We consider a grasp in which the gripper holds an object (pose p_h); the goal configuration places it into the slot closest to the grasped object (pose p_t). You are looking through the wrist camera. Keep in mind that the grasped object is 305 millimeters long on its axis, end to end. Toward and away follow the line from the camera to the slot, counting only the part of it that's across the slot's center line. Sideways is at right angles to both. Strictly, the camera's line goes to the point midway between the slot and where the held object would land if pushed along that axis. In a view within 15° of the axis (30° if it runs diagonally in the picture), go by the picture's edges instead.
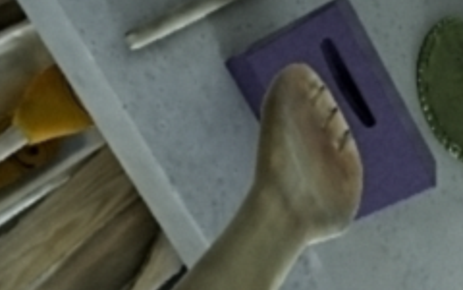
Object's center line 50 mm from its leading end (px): (310, 145)
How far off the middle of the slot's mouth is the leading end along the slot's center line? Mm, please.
Can't tell exactly at this size: about 40 to 73 mm. A closer look would settle it.
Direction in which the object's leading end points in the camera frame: [0.29, -0.36, 0.89]
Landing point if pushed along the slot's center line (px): (348, 81)
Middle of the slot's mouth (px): (346, 84)
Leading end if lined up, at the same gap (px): (332, 111)
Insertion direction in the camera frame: [0.26, -0.38, 0.89]
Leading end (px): (334, 107)
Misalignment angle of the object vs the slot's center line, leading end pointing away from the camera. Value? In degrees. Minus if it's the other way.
0
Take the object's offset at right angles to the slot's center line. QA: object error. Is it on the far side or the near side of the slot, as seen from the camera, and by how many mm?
Near side, 2 mm
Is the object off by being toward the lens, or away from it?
Toward the lens, 2 mm.
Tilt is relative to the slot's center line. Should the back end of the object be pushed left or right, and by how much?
Right, 2°
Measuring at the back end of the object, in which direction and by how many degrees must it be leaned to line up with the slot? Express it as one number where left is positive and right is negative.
-2°
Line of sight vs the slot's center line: 16 deg
